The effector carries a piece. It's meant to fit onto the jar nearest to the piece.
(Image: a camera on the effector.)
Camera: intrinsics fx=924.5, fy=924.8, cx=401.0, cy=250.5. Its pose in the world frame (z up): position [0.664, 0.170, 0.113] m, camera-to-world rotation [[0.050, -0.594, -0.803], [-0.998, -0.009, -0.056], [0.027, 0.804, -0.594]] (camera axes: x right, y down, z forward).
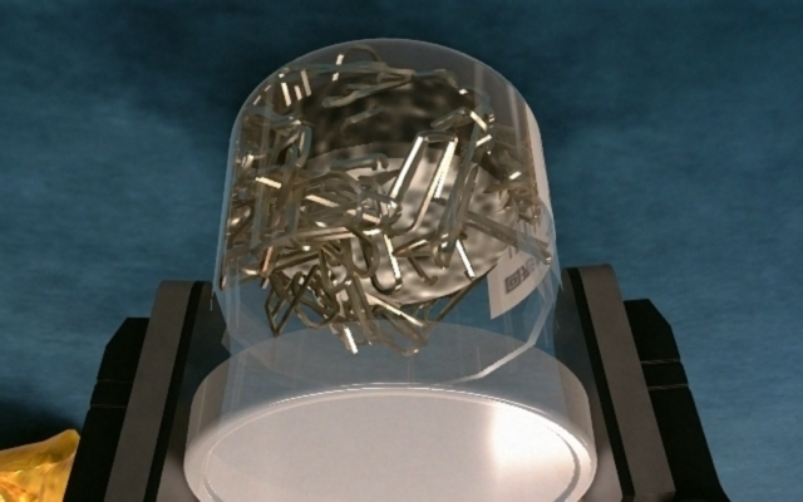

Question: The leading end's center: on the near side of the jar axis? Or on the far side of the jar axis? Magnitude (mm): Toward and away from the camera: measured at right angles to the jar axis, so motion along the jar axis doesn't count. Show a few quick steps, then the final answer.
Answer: Leading end at (390, 425), jar at (388, 316)
Gap along the axis ≈ 17.3 mm
Pushed straight on, it lands at (388, 324)
Its miss has a component of 7.8 px to the far side
Scale that way ≈ 3.42 px/mm
Offset = 7.8 / 3.42 = 2.3 mm
So: 2.3 mm to the far side

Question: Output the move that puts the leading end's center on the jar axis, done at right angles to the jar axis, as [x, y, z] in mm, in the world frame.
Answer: [2.3, 0.1, 0.0]

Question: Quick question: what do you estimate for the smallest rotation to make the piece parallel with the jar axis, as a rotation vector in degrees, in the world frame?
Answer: [1, -1, 0]

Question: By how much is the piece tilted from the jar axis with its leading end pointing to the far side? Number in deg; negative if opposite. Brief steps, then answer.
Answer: If it were straight, the piece would be seen about 64° from end-on
It's seen about 64° from end-on
Its rear end leans 64 - 64 = 0°
So: 0

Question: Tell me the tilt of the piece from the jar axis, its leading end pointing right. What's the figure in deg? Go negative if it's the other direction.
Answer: +1

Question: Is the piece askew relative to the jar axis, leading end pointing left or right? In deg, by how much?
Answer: 1° right
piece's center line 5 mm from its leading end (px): (391, 457)
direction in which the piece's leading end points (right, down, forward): [-0.01, -0.80, 0.60]
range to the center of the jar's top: 14.4 cm
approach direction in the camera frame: [-0.03, -0.80, 0.59]
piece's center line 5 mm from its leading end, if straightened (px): (391, 458)
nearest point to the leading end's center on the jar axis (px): (390, 418)
